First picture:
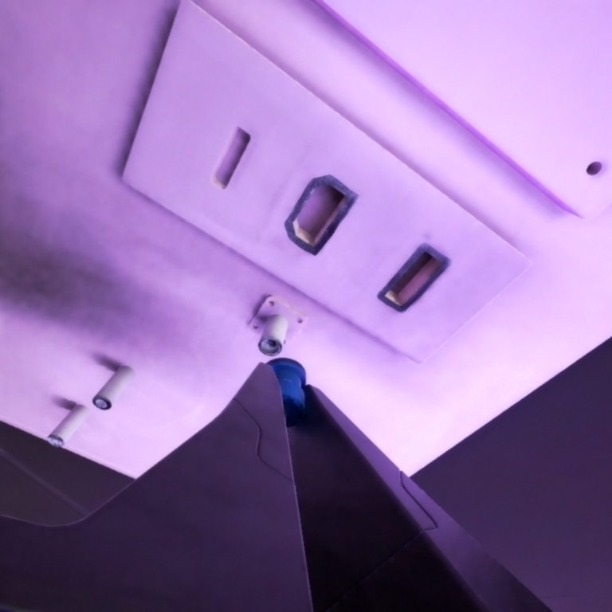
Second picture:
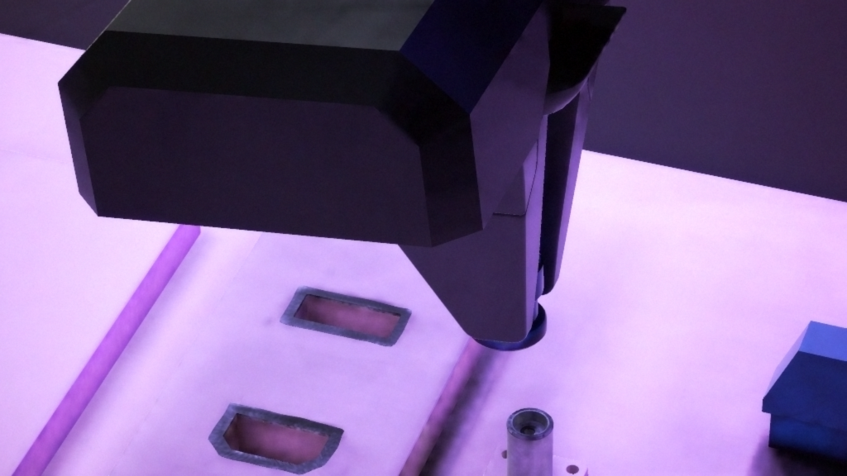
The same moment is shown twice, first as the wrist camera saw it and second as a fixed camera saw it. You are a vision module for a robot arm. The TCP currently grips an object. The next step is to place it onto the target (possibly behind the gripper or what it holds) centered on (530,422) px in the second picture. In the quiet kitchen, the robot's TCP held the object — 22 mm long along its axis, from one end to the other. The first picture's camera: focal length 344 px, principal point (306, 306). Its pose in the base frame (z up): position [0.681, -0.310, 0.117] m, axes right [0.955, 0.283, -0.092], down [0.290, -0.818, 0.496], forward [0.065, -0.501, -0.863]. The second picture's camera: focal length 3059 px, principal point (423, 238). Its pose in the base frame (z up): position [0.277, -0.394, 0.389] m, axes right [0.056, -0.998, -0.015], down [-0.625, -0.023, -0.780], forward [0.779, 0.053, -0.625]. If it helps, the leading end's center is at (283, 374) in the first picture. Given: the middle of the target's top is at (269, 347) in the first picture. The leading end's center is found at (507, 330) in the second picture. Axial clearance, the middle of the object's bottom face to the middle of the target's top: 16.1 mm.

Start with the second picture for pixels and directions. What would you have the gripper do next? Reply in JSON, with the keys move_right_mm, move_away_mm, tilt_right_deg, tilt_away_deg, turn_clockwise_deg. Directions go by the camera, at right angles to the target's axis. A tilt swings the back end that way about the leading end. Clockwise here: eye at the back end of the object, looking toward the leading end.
{"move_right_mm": 4.0, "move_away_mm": -6.4, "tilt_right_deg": 1, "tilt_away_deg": -5, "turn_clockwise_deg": 0}
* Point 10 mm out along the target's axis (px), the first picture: (264, 365)
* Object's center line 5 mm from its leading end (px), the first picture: (282, 386)
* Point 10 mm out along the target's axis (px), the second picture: (530, 380)
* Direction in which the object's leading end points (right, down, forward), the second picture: [0.03, 0.84, 0.55]
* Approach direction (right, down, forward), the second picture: [0.02, 0.78, 0.63]
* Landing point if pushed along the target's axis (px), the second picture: (507, 398)
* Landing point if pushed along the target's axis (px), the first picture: (290, 342)
